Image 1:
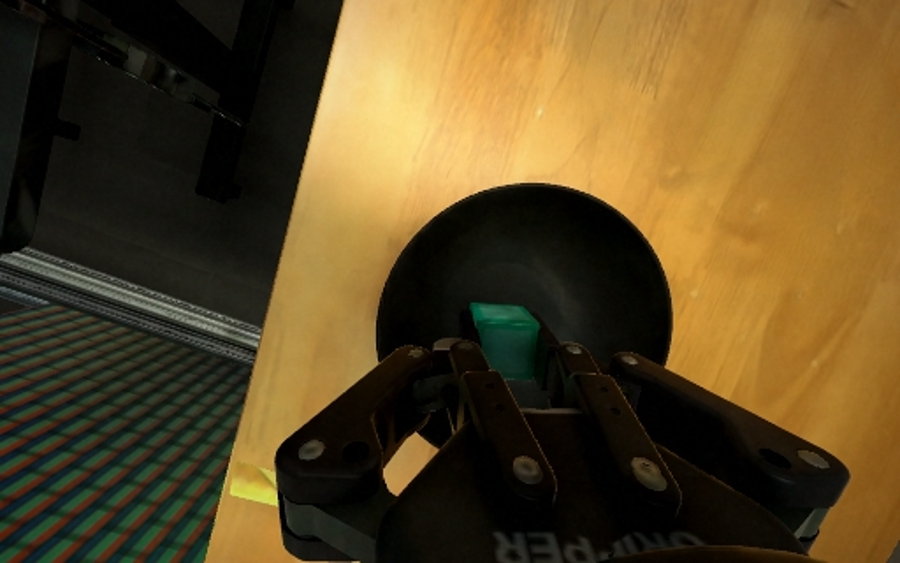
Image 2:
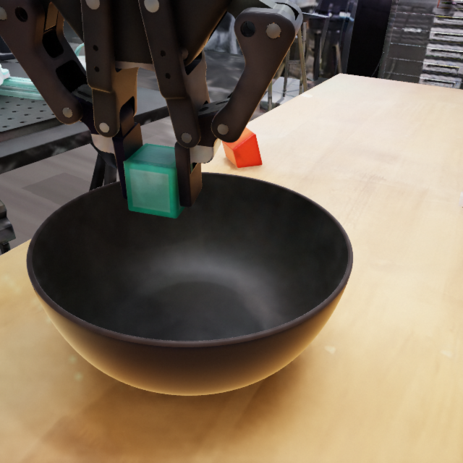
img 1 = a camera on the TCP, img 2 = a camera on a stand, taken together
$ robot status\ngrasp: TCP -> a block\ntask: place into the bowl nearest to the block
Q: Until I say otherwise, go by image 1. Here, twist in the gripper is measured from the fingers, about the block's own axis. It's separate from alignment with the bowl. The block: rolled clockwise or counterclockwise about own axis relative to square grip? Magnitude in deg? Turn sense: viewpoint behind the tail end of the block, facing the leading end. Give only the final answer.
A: 2 degrees clockwise
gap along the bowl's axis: 10.3 mm
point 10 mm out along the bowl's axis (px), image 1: (532, 344)
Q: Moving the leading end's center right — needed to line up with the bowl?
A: yes
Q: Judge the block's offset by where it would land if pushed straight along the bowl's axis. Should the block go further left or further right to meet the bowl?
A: right
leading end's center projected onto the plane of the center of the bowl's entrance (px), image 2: (162, 219)
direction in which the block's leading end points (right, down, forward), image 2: [-0.03, 0.84, 0.54]
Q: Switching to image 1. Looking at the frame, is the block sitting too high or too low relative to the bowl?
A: Too high
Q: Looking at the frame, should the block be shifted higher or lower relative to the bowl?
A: Lower
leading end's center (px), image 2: (161, 203)
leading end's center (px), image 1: (493, 328)
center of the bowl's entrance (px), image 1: (527, 338)
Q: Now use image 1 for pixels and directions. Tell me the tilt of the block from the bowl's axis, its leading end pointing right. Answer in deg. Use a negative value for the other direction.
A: 0
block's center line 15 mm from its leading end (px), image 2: (160, 179)
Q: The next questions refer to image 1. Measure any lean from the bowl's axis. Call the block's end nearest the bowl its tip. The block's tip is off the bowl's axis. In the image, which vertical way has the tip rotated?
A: Up
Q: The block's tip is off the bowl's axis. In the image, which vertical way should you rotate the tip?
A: Down
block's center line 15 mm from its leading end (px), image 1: (499, 339)
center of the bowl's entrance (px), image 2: (194, 232)
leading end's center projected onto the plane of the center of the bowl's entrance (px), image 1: (490, 323)
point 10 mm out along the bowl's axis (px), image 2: (194, 216)
